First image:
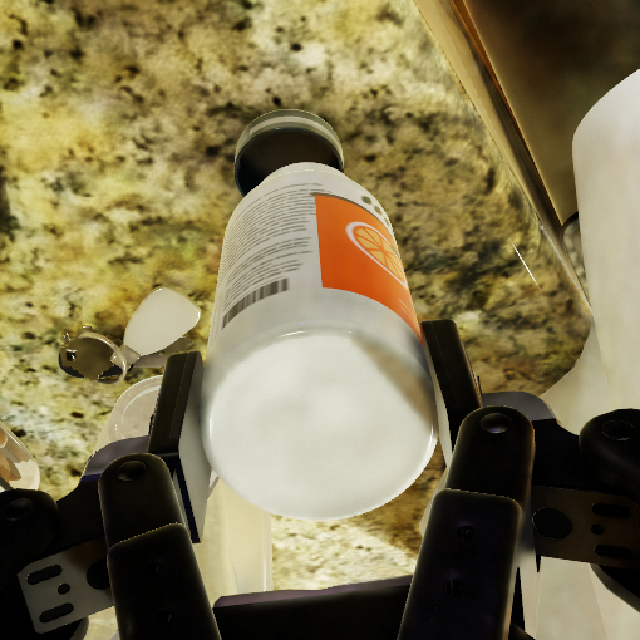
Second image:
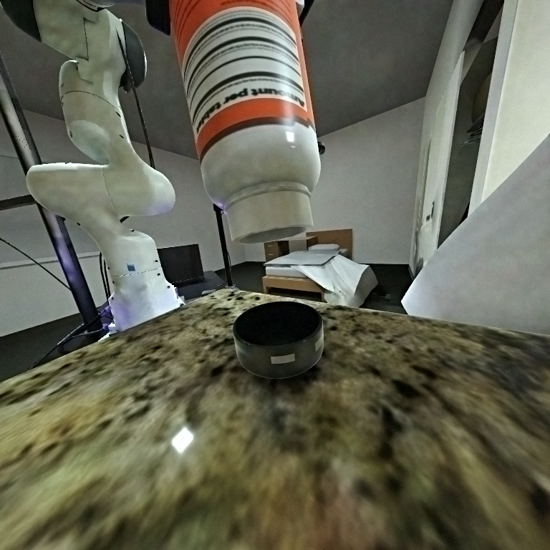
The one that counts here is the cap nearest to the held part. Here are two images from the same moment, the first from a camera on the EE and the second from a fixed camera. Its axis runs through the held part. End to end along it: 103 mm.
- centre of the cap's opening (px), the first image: [288, 174]
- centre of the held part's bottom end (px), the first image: [306, 215]
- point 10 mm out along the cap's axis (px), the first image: [288, 190]
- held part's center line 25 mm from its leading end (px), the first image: [309, 252]
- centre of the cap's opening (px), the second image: [277, 318]
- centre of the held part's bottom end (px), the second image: [272, 236]
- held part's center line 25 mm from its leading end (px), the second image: [262, 180]
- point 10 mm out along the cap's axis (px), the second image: [274, 298]
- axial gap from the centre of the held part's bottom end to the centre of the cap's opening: 36.1 mm
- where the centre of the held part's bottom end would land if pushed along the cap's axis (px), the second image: [280, 308]
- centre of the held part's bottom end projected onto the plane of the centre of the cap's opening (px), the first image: [305, 154]
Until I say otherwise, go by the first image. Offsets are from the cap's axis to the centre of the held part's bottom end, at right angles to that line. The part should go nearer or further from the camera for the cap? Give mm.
Further, 8.5 mm.
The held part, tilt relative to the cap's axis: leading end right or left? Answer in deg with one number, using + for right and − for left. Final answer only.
-1
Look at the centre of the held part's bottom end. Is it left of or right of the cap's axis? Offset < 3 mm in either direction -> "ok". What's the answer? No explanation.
right
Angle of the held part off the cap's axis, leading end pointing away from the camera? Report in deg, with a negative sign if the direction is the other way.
+12
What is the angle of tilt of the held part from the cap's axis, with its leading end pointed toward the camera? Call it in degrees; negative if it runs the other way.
-12
